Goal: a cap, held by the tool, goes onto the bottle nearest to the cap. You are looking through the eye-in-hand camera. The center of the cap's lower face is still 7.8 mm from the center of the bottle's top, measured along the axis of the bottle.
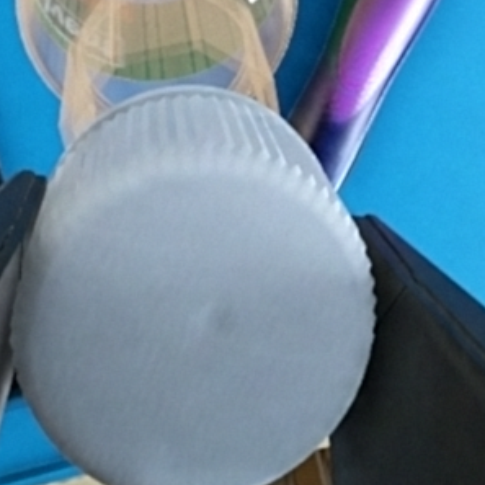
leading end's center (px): (186, 227)
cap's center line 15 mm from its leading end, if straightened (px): (198, 330)
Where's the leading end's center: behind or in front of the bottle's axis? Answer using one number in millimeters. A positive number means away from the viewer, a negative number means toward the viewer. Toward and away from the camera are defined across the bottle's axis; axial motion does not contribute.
+6.1
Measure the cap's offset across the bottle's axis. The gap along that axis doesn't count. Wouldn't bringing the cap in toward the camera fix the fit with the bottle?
Yes
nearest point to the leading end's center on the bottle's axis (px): (180, 181)
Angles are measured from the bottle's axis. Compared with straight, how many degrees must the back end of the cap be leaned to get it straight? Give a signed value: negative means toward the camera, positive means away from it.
+17°
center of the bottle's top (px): (175, 140)
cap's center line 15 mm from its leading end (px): (193, 288)
